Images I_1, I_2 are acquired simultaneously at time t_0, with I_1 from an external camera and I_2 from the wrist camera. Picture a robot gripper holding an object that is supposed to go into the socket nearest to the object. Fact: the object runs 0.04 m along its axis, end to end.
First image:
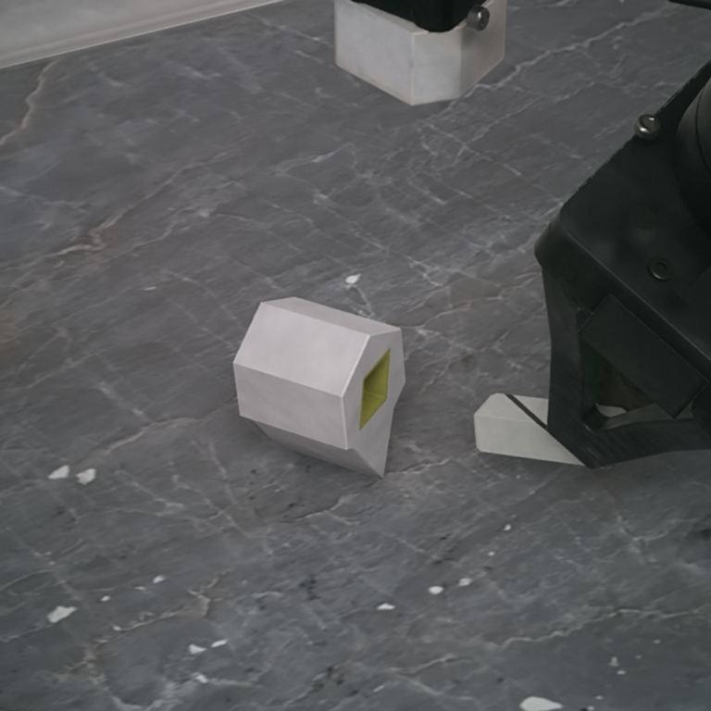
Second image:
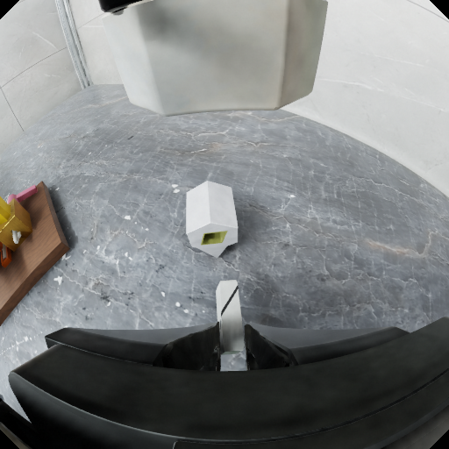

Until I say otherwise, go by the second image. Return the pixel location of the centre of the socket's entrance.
(213, 238)
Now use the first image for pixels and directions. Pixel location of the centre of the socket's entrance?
(374, 389)
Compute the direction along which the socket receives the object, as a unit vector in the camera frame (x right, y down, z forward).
[-0.86, -0.26, 0.43]
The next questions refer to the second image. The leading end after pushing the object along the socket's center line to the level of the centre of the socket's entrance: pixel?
(221, 240)
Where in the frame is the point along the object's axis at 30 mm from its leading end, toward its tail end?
(230, 334)
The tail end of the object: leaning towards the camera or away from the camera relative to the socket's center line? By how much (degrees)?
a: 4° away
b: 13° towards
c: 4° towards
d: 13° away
b
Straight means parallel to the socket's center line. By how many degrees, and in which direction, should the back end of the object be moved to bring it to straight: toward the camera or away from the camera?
13°, away from the camera
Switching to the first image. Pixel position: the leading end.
(482, 421)
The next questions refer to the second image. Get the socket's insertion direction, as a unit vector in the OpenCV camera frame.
[-0.10, -0.83, 0.54]
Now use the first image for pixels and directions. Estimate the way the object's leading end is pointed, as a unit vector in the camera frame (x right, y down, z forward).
[-0.81, -0.09, 0.58]
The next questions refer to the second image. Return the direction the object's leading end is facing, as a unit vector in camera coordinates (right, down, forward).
[-0.07, -0.69, 0.72]
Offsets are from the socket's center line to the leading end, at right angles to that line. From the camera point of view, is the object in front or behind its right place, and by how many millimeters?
Behind, 4.0 mm
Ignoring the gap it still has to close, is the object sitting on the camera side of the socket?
No
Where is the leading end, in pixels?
(226, 283)
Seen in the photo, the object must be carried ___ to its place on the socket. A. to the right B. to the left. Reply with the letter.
B
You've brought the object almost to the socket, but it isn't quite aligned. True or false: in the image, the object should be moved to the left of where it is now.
True
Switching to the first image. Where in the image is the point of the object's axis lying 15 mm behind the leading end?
(533, 428)
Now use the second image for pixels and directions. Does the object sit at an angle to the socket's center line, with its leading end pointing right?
Yes
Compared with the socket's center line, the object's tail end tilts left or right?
Left
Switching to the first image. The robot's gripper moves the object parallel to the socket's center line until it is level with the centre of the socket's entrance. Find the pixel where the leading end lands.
(385, 391)
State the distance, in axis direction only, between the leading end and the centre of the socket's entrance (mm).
28.3 mm
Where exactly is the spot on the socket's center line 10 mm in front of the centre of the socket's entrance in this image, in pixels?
(409, 399)
